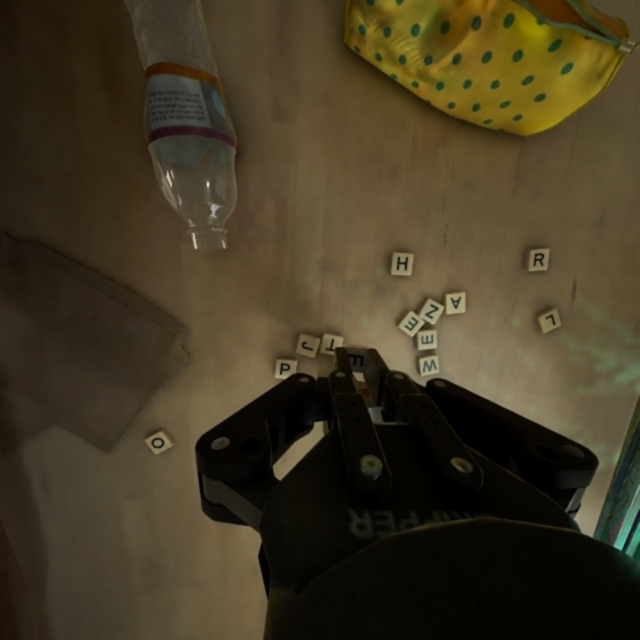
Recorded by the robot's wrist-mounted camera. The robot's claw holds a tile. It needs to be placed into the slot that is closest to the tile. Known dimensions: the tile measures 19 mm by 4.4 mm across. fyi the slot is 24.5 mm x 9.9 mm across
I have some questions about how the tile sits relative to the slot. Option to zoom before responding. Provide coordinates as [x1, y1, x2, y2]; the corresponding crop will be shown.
[300, 320, 400, 420]
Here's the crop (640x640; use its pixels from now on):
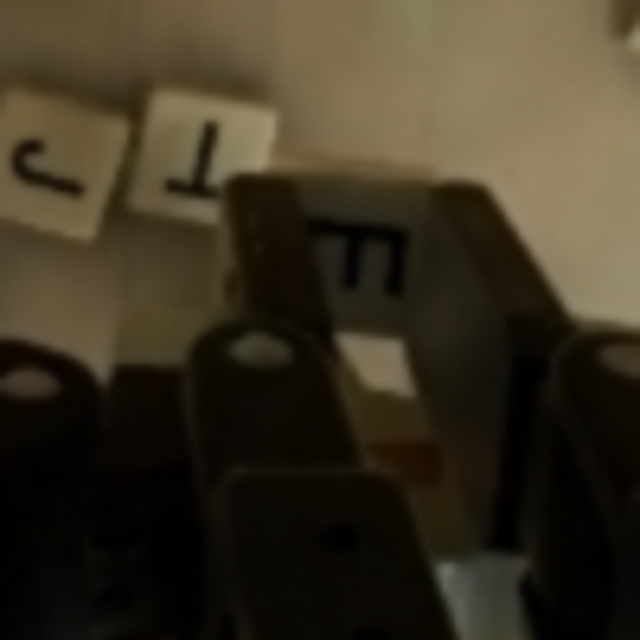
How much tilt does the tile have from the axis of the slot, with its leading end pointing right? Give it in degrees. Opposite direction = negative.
-1
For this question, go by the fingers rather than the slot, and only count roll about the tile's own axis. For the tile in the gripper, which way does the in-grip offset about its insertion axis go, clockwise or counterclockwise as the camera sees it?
clockwise
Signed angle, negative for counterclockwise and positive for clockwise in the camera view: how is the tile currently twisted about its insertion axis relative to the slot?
12°
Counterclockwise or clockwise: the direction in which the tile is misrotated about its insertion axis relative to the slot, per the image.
clockwise
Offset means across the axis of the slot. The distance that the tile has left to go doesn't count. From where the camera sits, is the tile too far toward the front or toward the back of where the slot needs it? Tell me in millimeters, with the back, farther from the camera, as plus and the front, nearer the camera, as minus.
+3.6 mm
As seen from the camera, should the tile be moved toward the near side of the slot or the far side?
near
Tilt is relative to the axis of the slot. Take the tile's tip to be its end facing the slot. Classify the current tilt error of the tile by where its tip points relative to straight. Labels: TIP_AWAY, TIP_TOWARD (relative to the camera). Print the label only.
TIP_AWAY
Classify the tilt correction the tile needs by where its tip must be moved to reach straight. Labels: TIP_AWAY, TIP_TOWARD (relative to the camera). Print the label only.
TIP_TOWARD
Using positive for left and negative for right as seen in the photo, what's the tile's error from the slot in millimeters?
+1.6 mm
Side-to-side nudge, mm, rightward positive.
1.6 mm
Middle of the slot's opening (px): (345, 462)
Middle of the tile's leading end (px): (340, 328)
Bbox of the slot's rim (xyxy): [227, 439, 468, 486]
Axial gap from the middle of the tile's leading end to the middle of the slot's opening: 13.8 mm
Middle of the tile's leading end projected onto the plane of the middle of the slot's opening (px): (331, 445)
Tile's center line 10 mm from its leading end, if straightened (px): (347, 241)
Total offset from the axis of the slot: 3.9 mm
